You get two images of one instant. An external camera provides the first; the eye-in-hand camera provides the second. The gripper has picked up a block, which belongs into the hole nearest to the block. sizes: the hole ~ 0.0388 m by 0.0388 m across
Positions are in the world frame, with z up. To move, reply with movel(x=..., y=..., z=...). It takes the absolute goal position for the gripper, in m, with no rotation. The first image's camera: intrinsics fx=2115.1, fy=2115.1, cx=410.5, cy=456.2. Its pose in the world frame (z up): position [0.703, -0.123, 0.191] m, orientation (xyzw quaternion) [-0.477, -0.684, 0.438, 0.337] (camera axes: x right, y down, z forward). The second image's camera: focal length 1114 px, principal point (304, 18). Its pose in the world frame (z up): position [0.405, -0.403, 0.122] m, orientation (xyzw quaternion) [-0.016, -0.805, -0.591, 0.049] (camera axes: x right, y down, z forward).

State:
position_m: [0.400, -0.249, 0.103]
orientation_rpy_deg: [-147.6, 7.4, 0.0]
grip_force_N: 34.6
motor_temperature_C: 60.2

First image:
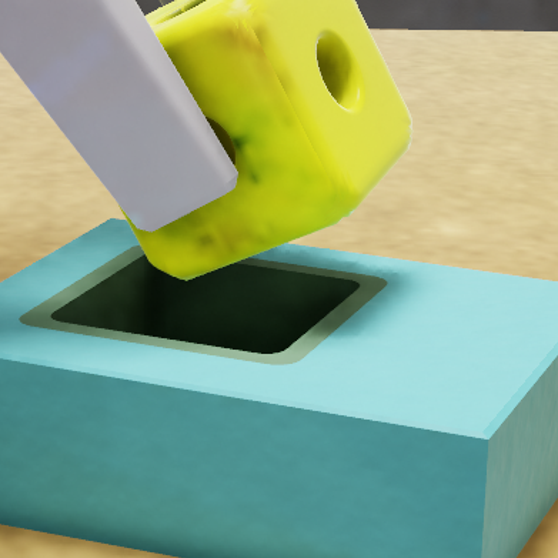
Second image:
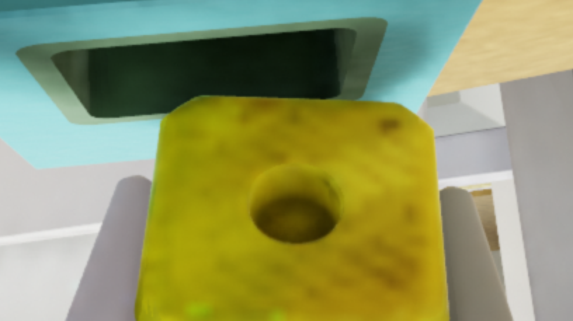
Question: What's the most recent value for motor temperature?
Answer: 60.2 C
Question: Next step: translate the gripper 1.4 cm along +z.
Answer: movel(x=0.400, y=-0.249, z=0.117)
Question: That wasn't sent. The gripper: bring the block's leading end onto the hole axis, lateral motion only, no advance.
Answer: movel(x=0.411, y=-0.259, z=0.103)
